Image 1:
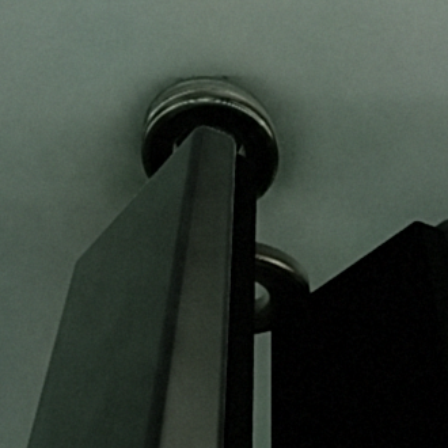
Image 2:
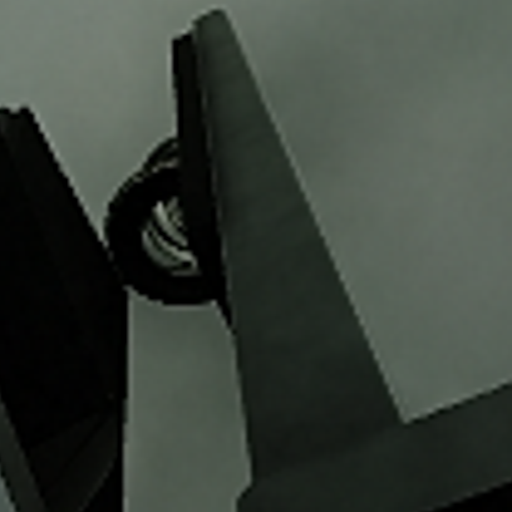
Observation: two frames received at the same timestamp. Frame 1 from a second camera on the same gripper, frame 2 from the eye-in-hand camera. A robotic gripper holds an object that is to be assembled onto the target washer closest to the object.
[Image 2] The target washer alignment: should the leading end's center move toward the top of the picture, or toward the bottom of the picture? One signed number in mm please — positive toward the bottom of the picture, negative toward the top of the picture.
1.9
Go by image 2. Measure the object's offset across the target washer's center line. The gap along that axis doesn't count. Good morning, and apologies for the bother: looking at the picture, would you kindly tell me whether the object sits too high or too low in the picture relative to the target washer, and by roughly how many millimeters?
Too high, by 1.9 mm
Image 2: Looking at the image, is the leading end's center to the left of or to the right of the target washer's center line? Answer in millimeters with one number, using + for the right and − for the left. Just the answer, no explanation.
4.3
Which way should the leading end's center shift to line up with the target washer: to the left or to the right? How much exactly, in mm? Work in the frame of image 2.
4.3 mm left
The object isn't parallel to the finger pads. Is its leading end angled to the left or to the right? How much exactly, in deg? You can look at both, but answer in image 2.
Can't tell exactly from this view: probably between 51 deg left and 21 deg right. I'd look again from closer, or from another side.
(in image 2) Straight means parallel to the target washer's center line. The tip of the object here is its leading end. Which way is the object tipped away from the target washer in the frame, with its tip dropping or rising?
rising
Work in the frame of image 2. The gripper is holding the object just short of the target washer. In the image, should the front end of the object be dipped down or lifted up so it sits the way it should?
down
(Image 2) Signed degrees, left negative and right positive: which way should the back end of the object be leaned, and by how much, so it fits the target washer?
-19°
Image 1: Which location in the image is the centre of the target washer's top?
[208, 158]
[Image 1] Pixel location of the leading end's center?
[223, 282]
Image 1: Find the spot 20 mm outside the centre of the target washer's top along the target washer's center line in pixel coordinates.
[189, 255]
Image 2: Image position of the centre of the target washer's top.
[199, 201]
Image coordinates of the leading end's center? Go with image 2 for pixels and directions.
[183, 229]
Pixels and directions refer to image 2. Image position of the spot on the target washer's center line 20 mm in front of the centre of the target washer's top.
[153, 238]
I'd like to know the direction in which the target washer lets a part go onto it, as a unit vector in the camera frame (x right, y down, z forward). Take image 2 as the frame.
[0.33, -0.15, 0.93]
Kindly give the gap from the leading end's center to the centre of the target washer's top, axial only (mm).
21.3
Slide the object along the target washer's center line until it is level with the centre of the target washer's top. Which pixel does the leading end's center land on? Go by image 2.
[228, 190]
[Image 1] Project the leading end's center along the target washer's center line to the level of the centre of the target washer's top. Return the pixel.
[237, 174]
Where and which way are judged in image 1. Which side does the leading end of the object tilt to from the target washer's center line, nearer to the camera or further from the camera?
nearer
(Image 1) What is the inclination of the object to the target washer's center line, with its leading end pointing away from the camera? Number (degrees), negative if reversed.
-20
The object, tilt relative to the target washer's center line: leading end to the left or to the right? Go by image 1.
left
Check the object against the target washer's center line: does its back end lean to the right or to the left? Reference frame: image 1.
right
